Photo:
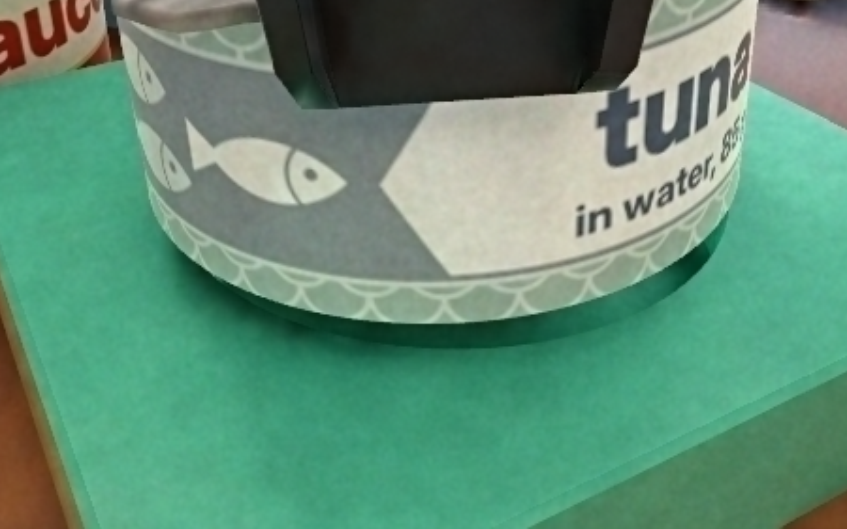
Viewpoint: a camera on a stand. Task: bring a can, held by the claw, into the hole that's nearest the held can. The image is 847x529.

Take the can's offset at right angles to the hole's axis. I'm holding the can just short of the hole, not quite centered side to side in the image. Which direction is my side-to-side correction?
Rightward.
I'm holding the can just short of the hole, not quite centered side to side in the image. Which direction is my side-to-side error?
Leftward.
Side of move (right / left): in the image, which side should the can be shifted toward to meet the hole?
Right
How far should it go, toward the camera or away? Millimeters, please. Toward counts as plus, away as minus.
-7.3 mm
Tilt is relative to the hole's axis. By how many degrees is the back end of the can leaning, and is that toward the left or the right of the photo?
2°, toward the left.
